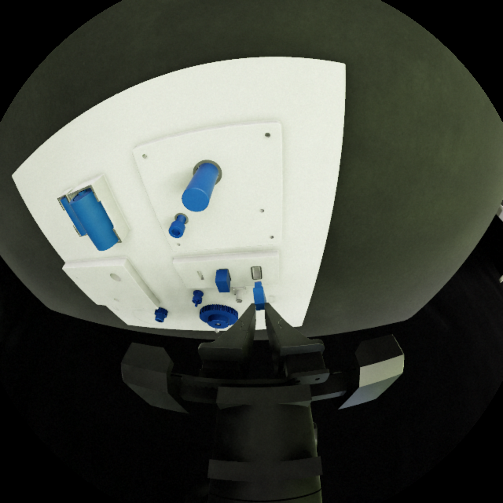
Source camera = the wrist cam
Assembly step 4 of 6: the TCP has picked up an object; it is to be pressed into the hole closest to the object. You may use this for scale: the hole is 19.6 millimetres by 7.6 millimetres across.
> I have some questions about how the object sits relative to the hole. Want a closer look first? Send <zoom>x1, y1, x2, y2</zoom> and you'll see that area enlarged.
<zoom>210, 250, 310, 350</zoom>
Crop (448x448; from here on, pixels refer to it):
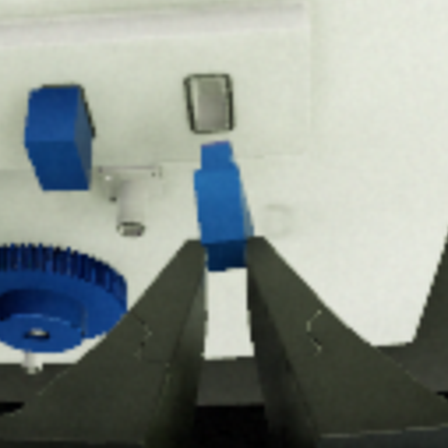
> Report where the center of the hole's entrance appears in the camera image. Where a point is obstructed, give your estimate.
(209, 104)
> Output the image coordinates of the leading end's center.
(223, 170)
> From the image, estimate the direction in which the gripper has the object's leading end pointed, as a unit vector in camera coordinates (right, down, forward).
[0.00, -0.54, 0.84]
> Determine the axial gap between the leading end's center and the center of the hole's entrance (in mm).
21.6
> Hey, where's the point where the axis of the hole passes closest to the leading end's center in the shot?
(212, 177)
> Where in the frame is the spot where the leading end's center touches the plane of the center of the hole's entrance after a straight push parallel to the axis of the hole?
(219, 97)
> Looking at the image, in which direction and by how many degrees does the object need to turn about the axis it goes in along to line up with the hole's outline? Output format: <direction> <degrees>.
clockwise 7
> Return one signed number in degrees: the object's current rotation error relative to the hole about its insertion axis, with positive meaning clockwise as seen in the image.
-7
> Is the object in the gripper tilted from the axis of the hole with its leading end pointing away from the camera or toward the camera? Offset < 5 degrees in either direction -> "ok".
away
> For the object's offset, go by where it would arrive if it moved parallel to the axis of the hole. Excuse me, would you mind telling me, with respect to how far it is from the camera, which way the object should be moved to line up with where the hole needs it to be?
Farther from the camera
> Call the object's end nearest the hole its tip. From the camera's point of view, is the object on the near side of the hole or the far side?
The near side.
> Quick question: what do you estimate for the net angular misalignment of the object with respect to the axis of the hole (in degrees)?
12
